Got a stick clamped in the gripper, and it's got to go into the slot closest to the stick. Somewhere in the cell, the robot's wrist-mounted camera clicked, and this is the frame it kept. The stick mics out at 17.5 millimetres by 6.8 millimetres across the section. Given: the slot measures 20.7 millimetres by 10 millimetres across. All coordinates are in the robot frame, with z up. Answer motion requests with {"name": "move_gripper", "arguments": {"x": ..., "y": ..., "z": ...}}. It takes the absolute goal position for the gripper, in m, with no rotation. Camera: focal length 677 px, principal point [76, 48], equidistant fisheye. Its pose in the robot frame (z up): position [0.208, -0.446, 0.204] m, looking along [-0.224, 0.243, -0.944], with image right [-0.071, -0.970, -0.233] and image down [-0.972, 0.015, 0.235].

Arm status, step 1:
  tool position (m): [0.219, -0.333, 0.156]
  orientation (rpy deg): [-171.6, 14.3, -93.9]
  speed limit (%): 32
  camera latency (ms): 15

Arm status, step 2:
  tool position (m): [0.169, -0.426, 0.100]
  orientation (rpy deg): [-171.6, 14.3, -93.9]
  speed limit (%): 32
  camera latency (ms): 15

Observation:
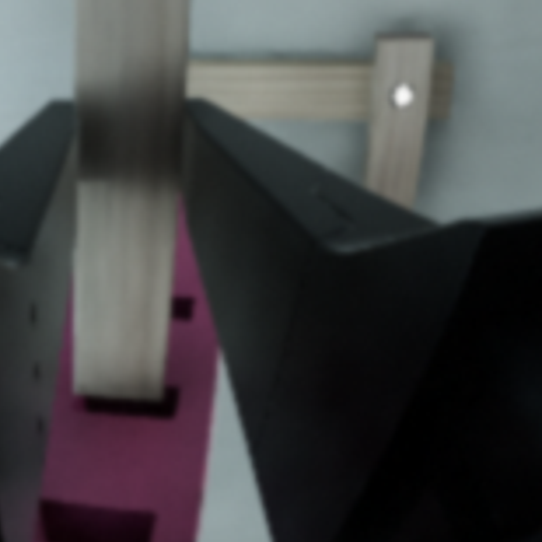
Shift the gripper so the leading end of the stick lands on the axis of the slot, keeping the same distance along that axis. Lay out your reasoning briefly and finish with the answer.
Now at [0.169, -0.426, 0.100]
Move by [0.000, -0.002, 0.002]
x: 0.169 + 0.000 = 0.169
y: -0.426 - 0.002 = -0.428
z: 0.100 + 0.002 = 0.102
Final answer: {"name": "move_gripper", "arguments": {"x": 0.169, "y": -0.428, "z": 0.102}}
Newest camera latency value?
15 ms
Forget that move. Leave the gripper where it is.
{"name": "move_gripper", "arguments": {"x": 0.169, "y": -0.426, "z": 0.100}}
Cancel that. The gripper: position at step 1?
[0.219, -0.333, 0.156]
